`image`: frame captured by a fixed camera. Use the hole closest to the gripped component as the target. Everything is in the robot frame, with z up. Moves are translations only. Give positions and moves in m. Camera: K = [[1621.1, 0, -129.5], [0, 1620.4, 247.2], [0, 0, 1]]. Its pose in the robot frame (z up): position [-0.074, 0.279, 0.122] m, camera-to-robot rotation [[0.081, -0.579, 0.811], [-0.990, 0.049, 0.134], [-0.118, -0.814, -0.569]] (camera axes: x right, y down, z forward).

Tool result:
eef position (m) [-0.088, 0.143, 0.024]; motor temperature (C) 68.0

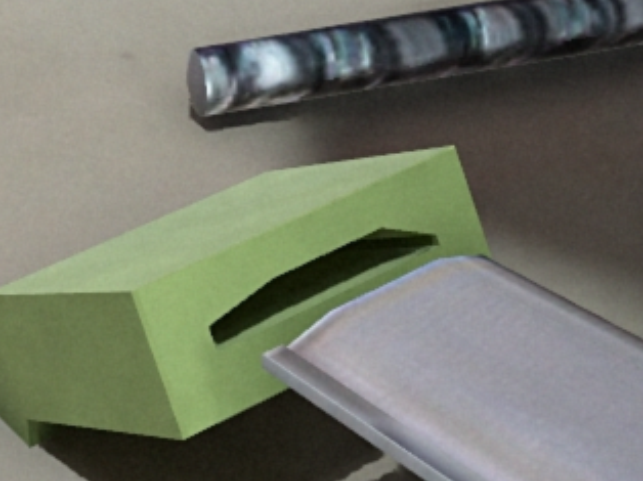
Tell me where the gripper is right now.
[-0.088, 0.143, 0.024]
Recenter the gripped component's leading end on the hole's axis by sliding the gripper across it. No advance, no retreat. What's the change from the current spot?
[0.002, -0.001, 0.002]
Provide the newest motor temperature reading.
68.0 C
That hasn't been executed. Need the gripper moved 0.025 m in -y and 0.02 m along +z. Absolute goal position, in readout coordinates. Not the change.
[-0.088, 0.118, 0.044]
